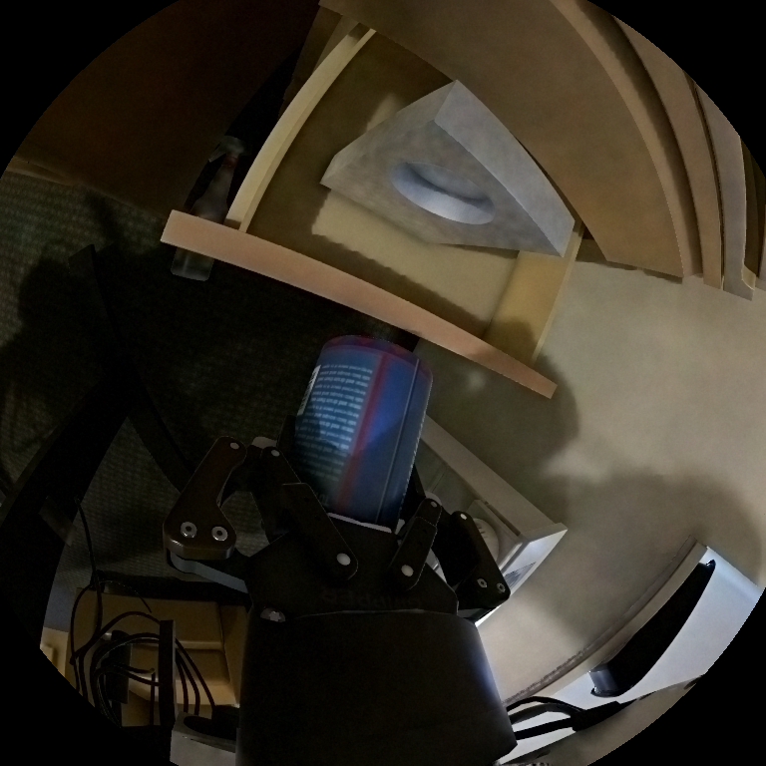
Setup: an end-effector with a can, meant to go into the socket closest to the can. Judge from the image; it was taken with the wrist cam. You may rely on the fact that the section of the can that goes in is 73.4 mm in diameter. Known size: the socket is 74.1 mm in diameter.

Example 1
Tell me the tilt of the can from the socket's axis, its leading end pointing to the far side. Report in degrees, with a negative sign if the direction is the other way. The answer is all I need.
35

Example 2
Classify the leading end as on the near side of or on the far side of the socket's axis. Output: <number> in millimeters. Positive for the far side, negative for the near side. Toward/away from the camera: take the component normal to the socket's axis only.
0.6

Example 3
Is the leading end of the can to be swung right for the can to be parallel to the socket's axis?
yes

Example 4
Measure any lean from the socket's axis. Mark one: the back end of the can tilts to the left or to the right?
right

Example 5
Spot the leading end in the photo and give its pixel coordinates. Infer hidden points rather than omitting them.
(376, 366)

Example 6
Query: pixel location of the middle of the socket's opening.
(441, 195)

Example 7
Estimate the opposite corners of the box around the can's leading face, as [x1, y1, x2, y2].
[323, 334, 432, 391]

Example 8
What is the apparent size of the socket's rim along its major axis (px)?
114 px

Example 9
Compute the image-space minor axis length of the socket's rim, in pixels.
46 px

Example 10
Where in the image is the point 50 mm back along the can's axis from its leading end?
(354, 440)

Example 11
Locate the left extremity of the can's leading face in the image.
(323, 349)

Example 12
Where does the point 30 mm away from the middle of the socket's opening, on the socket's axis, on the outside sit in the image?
(424, 232)

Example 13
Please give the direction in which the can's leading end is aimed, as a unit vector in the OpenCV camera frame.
[0.26, -0.89, 0.38]

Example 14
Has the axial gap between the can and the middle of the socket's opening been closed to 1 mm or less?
no

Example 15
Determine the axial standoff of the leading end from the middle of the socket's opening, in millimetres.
122.0 mm

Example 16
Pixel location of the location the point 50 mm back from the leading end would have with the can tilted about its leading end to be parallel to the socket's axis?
(348, 433)

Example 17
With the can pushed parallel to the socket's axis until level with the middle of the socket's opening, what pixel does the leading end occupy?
(450, 199)

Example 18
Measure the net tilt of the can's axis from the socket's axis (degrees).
35°
